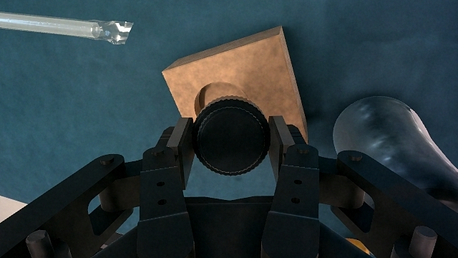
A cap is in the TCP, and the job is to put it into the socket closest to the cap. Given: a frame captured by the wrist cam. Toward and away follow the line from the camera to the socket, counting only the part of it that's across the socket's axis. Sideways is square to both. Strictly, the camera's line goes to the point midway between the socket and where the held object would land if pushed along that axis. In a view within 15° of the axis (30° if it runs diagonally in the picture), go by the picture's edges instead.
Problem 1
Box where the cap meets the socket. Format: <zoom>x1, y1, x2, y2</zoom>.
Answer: <zoom>170, 30, 330, 190</zoom>
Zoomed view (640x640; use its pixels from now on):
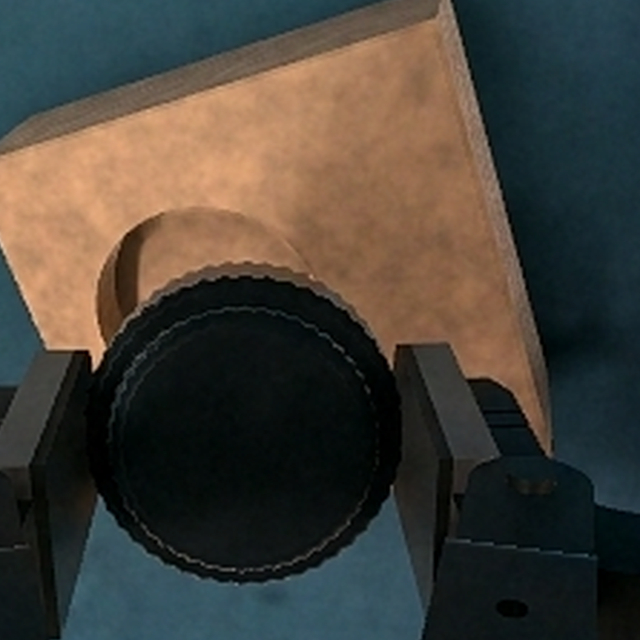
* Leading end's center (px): (244, 407)
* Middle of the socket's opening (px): (208, 318)
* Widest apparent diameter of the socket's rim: 234 px
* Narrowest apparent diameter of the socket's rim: 206 px
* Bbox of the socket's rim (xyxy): [95, 206, 324, 419]
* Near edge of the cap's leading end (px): (304, 271)
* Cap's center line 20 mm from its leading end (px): (244, 447)
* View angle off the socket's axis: 28°
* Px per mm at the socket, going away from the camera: 4.8
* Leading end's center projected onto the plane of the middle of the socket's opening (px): (296, 274)
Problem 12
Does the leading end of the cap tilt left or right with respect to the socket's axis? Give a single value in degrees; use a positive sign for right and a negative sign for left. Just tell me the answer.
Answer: -4
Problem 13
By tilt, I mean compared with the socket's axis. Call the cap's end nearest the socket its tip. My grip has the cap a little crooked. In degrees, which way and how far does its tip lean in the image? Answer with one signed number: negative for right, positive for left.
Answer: 4°
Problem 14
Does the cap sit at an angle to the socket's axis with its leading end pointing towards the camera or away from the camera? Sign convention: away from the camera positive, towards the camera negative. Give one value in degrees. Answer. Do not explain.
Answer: 18
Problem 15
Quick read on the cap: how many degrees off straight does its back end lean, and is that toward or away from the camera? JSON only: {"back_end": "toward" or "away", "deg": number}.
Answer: {"back_end": "toward", "deg": 18}
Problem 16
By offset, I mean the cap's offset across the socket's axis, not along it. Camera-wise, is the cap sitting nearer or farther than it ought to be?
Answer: nearer
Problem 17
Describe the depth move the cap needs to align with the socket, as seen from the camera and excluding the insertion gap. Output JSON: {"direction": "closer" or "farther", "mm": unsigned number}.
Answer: {"direction": "farther", "mm": 15}
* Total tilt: 18°
